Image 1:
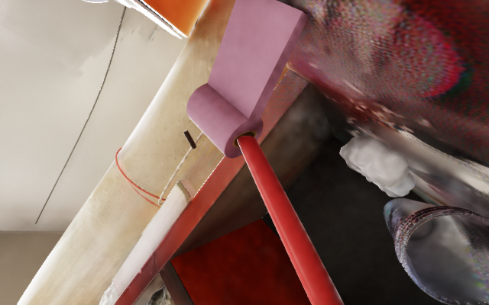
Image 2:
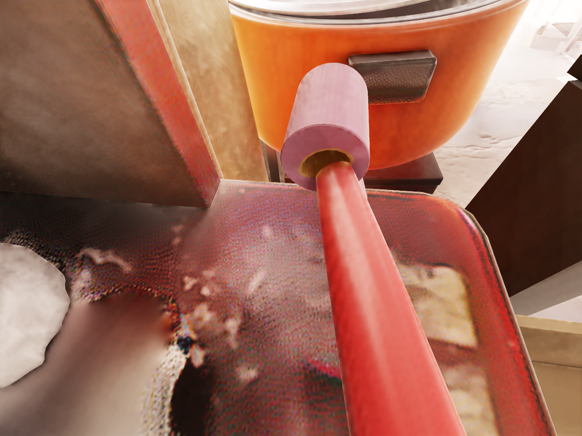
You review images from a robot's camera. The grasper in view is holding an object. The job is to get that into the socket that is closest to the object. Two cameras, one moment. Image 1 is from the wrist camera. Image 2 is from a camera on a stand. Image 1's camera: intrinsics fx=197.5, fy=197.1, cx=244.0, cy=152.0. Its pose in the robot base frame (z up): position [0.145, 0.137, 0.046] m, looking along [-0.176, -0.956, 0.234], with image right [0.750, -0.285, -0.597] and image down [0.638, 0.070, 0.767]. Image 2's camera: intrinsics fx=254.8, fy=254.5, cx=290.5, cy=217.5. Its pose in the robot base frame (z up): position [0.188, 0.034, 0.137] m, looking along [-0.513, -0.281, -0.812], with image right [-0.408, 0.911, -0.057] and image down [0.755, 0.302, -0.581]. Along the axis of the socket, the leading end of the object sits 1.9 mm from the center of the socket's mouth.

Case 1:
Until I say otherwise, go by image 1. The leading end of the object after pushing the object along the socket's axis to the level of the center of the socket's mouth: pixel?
(243, 136)
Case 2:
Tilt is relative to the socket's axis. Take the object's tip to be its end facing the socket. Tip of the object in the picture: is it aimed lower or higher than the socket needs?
higher
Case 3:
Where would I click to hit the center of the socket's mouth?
(244, 139)
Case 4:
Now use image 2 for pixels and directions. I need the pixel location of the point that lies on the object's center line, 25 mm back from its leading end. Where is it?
(342, 209)
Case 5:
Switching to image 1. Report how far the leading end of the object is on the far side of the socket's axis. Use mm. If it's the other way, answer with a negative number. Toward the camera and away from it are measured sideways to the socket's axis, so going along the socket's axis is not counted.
-3.6
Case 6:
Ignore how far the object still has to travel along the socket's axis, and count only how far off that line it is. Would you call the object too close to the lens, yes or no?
Yes
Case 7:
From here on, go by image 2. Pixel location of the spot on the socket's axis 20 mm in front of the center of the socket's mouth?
(318, 204)
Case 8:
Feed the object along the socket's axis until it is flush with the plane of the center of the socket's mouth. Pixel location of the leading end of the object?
(332, 166)
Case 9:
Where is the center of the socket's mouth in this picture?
(323, 163)
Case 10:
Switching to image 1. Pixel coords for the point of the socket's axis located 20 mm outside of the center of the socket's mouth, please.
(265, 158)
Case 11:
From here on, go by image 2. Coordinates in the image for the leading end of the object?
(332, 170)
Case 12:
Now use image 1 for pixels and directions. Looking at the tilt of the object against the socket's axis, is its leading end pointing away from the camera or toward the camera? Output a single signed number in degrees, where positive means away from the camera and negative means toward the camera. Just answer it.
+6
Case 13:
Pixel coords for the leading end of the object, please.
(245, 138)
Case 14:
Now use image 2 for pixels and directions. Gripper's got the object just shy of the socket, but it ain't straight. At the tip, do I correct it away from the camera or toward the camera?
Toward
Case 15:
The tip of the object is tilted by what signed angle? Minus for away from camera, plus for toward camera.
-16°
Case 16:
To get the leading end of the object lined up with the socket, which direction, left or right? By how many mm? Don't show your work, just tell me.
Left, 3.5 mm
